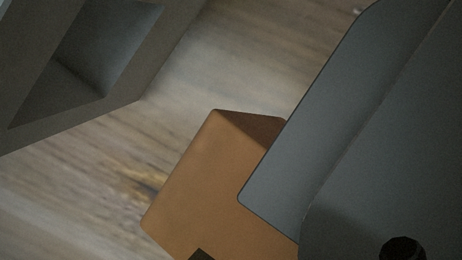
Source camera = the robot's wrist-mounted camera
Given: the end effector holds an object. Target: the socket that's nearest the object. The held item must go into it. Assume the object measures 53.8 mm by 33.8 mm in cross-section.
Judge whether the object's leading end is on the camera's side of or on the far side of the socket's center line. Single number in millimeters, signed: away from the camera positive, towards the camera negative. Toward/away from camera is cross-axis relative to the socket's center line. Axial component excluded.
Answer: 0.5
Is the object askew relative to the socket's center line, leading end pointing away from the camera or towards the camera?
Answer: away
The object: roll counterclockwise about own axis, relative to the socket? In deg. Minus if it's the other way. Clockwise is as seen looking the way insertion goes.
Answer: -2
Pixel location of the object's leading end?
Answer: x=218, y=162
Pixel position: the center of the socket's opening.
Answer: x=99, y=57
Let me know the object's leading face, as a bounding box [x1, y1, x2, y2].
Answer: [134, 106, 280, 224]
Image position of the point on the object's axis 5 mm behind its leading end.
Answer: x=232, y=173
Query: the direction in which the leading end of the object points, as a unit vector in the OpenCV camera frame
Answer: [-0.75, -0.58, 0.32]
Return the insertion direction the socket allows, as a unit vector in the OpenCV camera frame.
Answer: [-0.79, -0.61, 0.01]
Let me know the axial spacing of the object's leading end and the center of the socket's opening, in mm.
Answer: 44.0
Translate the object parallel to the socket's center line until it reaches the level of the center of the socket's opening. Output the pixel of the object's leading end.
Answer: x=93, y=66
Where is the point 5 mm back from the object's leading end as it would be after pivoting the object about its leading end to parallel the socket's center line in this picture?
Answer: x=233, y=173
